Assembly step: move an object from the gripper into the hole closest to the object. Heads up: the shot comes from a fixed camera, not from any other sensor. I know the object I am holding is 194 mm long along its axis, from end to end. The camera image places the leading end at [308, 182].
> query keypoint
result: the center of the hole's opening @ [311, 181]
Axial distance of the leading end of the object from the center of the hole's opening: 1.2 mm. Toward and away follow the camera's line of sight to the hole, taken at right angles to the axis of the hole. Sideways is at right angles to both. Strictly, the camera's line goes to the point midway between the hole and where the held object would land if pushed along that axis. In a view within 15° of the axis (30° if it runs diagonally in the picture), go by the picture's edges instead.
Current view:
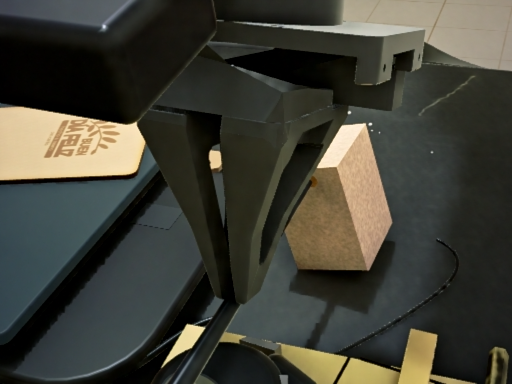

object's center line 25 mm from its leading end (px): [287, 215]
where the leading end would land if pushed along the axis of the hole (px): [309, 181]
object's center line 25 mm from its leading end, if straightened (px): [287, 213]
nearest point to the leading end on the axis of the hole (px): [310, 182]
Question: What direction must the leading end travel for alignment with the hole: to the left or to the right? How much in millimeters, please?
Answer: 1 mm right
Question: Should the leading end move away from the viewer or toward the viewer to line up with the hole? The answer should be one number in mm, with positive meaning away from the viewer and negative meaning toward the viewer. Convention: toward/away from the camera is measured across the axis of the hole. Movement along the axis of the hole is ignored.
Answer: 0
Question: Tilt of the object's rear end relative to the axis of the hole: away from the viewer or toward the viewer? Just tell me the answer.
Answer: away
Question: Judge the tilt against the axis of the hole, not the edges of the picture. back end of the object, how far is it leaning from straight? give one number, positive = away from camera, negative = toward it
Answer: +2°
